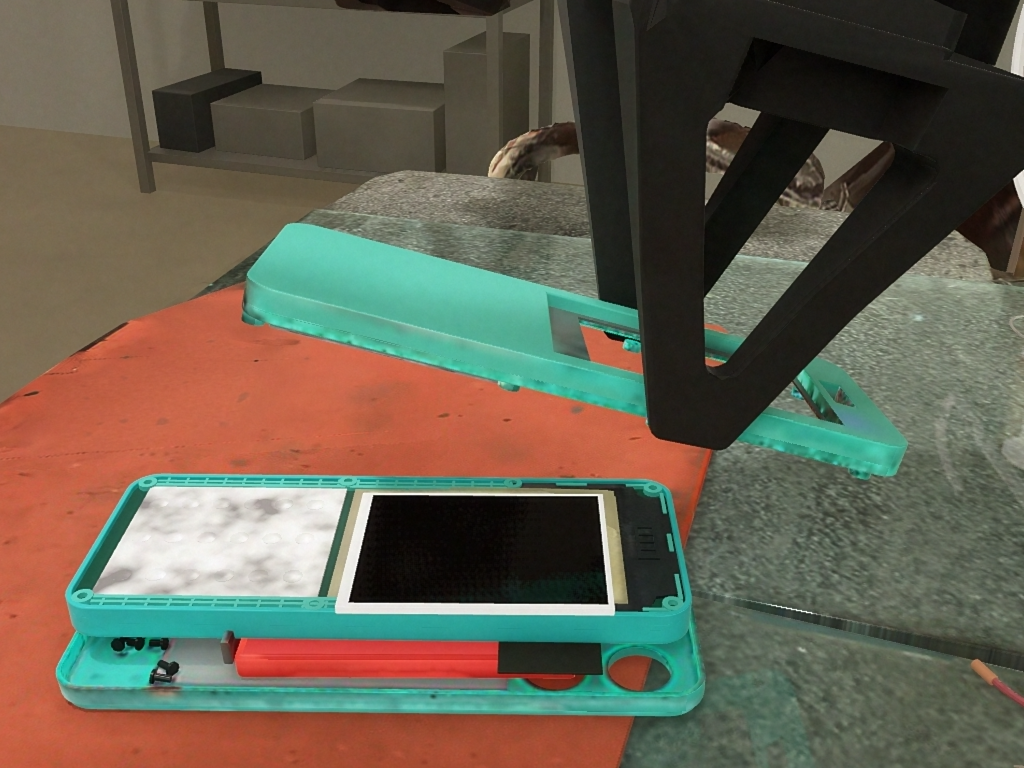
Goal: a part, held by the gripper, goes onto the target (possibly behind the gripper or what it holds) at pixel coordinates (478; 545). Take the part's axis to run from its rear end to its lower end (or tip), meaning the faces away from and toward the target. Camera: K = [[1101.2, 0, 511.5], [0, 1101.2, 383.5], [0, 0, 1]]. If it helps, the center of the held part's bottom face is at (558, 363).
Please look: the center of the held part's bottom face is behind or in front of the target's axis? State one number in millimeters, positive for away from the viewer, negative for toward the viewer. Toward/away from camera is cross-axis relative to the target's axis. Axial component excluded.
+10.6
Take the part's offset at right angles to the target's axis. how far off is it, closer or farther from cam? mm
farther, 10.6 mm
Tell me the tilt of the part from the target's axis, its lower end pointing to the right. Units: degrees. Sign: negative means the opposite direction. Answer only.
-15
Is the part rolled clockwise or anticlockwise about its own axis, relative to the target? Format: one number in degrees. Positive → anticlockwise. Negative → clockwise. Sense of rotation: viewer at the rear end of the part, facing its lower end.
+1
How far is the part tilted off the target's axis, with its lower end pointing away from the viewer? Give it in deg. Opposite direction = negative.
-8
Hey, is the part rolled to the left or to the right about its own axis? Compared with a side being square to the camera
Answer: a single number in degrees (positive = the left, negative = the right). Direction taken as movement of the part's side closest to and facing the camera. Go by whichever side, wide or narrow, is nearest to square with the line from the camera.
-9
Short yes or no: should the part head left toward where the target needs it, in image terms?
Yes
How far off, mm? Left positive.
-16.1 mm
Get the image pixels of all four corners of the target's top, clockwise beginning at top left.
(361, 490), (604, 492), (616, 609), (332, 606)
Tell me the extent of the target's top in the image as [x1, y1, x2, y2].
[332, 490, 616, 609]
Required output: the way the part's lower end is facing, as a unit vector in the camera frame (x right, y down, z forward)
[-0.26, 0.91, 0.33]
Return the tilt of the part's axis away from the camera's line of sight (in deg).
72
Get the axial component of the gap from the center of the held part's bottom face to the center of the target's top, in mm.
36.9
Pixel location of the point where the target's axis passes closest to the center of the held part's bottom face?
(476, 387)
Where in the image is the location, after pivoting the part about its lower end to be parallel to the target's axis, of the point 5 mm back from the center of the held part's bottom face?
(559, 341)
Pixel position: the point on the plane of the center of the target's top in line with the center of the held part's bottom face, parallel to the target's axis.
(555, 516)
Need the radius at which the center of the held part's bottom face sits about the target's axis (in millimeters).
19.3
